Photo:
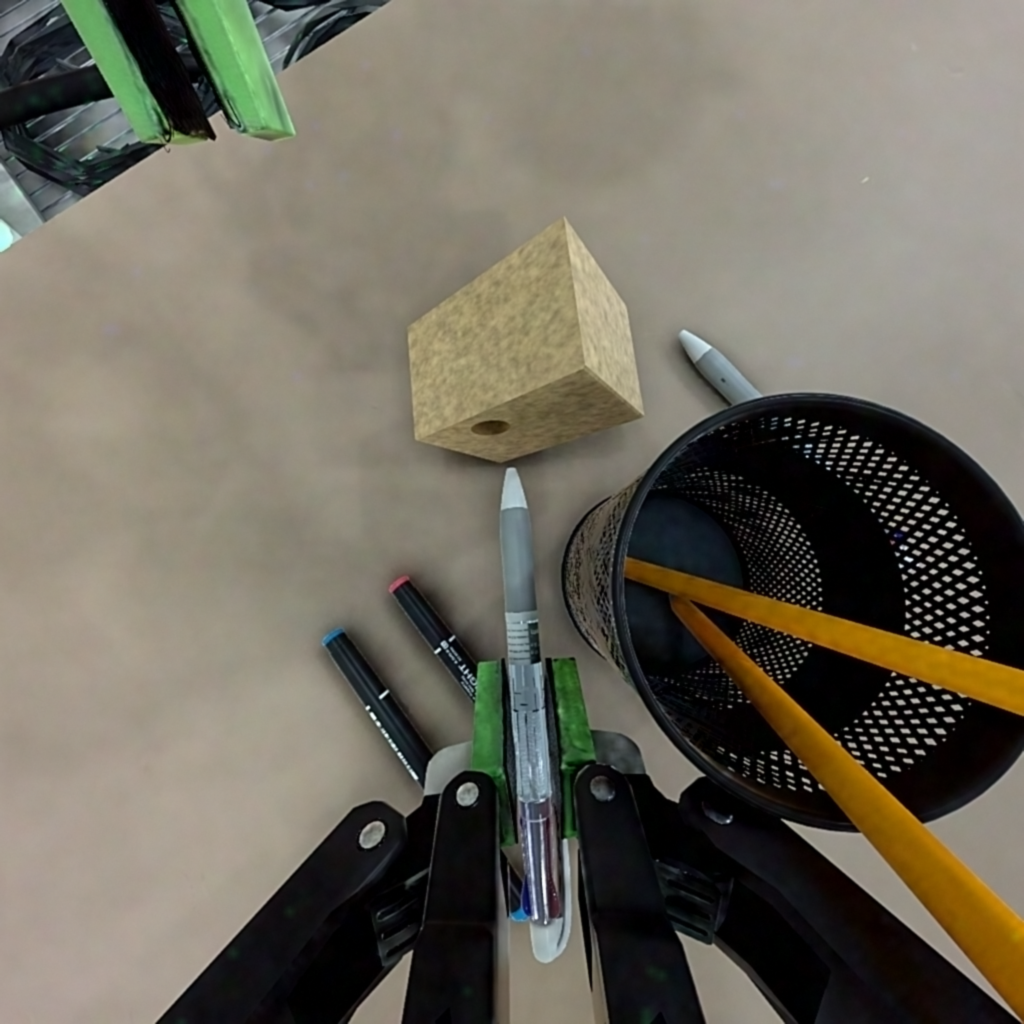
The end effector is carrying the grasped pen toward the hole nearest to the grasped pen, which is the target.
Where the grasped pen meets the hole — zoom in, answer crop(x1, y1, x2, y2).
crop(390, 410, 580, 600)
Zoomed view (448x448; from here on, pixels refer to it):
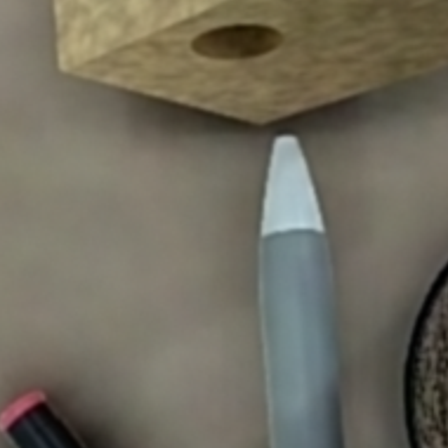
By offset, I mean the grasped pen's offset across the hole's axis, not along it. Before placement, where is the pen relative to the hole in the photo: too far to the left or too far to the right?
It's too far to the right.
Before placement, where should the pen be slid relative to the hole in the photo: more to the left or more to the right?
It should be slid more to the left.
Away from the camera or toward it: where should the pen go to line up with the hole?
Toward it
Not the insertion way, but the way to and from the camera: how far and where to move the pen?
5.1 mm closer to the camera
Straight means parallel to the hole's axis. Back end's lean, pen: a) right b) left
b
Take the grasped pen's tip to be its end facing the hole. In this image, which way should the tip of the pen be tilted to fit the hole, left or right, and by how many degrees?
Left, 2 degrees
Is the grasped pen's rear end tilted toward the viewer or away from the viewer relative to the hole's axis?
toward
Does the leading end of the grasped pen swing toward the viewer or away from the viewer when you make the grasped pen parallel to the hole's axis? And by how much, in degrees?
toward, 4°
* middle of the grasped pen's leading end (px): (285, 139)
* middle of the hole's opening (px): (237, 42)
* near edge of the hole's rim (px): (234, 24)
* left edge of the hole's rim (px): (190, 47)
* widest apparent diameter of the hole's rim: 94 px
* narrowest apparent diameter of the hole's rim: 35 px
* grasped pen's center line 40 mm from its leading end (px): (303, 401)
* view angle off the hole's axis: 69°
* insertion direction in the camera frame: [-0.10, -0.98, 0.15]
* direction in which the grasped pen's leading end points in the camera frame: [-0.06, -0.97, 0.22]
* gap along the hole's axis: 14.3 mm
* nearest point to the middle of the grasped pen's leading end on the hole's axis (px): (246, 134)
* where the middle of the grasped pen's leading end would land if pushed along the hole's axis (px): (276, 51)
